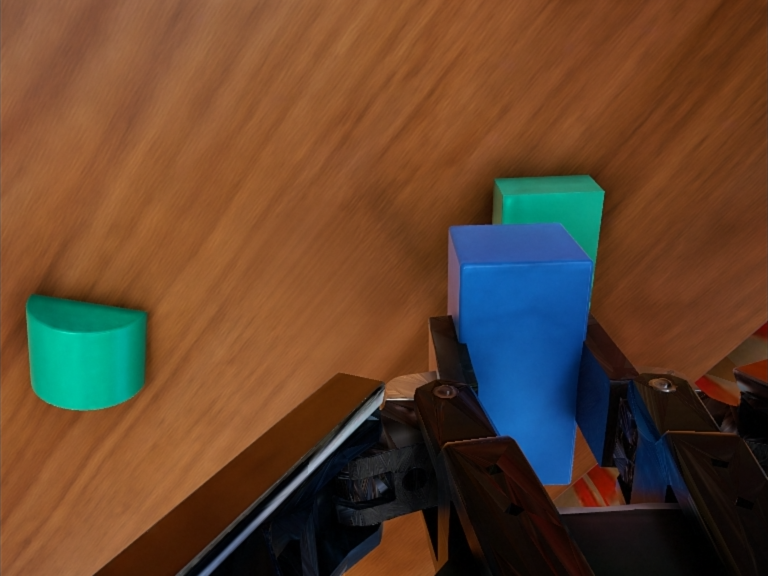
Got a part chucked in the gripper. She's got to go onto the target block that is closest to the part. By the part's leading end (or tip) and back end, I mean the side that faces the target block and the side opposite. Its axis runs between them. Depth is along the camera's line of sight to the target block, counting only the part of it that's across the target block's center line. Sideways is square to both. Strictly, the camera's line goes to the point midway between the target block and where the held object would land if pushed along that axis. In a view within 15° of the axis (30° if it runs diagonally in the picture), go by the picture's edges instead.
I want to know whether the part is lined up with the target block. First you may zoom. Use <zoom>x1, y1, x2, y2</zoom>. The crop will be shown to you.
<zoom>300, 140, 650, 490</zoom>
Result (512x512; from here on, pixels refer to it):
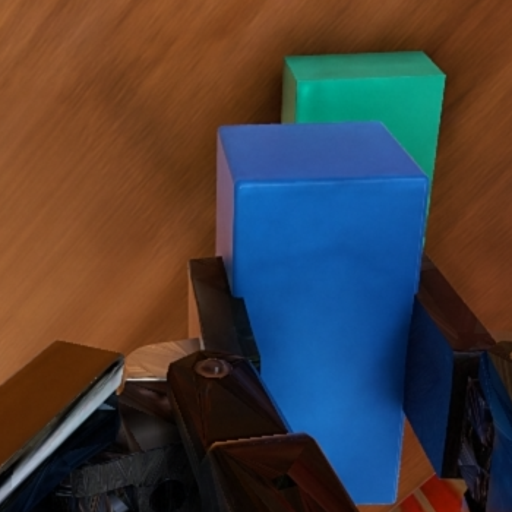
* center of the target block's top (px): (358, 220)
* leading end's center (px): (292, 275)
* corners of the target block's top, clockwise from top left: (296, 80), (447, 74), (412, 340), (282, 346)
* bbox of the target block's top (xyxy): [282, 74, 447, 346]
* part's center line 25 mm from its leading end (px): (318, 341)
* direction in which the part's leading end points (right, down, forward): [-0.01, -0.38, 0.93]
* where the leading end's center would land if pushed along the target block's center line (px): (276, 229)

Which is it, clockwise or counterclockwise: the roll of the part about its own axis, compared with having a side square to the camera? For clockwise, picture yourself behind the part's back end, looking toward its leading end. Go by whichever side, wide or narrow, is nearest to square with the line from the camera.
clockwise

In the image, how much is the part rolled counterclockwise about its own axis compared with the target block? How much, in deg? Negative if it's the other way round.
-1

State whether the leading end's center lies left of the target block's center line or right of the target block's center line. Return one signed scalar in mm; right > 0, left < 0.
-15.8

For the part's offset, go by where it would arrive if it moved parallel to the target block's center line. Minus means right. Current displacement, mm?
15.8 mm

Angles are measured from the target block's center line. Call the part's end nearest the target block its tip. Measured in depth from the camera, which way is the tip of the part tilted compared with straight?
Away from the camera

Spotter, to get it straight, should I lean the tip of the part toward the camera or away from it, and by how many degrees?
Toward the camera, 6°
